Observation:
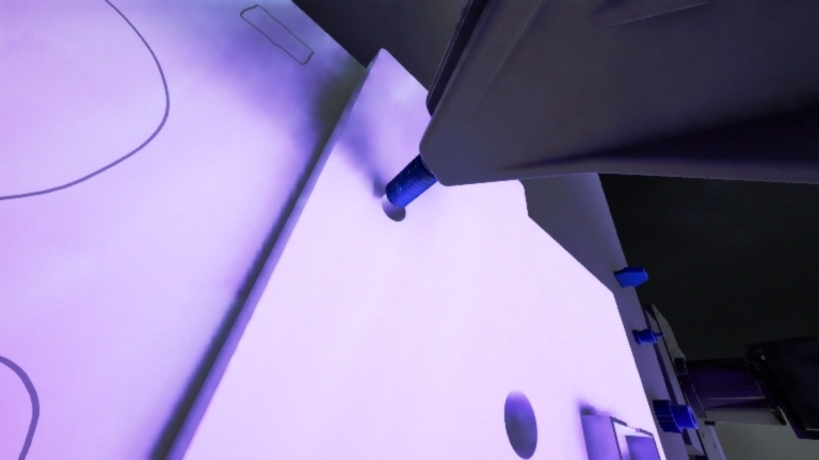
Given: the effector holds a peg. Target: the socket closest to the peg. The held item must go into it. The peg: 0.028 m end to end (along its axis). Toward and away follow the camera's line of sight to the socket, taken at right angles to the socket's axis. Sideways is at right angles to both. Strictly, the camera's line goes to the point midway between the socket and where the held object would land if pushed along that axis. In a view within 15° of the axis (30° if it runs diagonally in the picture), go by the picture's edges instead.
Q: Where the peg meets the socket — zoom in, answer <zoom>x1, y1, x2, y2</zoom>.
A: <zoom>310, 140, 440, 270</zoom>
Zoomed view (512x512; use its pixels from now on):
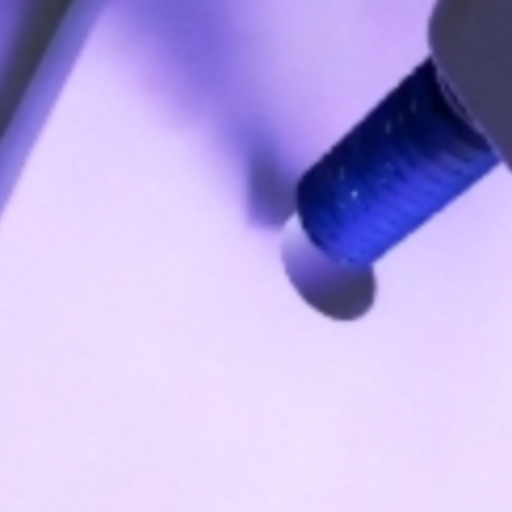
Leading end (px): (338, 219)
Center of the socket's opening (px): (330, 264)
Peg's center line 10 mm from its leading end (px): (427, 142)
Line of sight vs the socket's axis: 49.0°
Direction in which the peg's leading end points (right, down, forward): [-0.59, 0.40, 0.69]
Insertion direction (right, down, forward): [-0.65, 0.38, 0.65]
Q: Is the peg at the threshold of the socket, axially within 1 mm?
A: No
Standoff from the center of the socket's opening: 5 mm
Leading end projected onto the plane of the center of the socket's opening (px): (294, 251)
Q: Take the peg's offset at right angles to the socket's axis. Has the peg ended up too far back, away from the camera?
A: No
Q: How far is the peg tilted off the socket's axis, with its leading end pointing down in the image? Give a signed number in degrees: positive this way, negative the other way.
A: 3.2
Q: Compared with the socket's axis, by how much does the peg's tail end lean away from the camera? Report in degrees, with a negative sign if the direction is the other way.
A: -2.8
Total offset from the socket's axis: 3 mm
